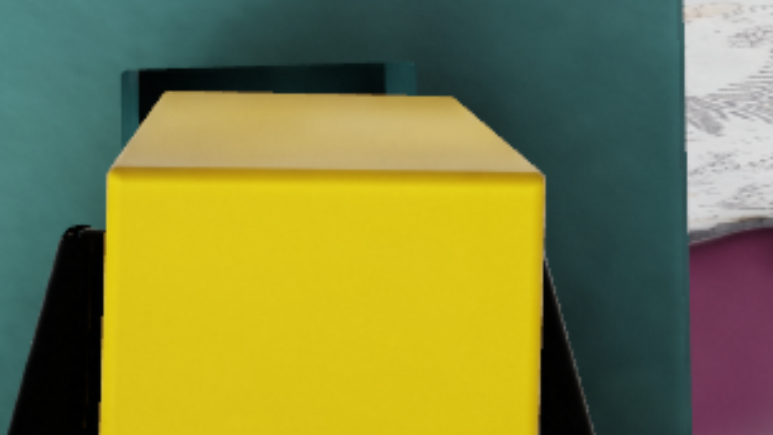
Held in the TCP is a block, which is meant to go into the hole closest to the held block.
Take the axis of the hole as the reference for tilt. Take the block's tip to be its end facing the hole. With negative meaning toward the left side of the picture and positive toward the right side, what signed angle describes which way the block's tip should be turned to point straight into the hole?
-2°
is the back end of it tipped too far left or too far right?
left
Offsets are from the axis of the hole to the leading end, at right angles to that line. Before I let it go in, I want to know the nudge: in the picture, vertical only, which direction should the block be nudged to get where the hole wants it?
Up
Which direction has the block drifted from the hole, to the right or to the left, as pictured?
It has drifted to the right.
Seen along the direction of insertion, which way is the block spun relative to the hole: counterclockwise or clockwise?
It's spun clockwise.
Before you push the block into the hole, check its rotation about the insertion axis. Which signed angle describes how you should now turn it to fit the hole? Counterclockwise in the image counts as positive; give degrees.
+3°
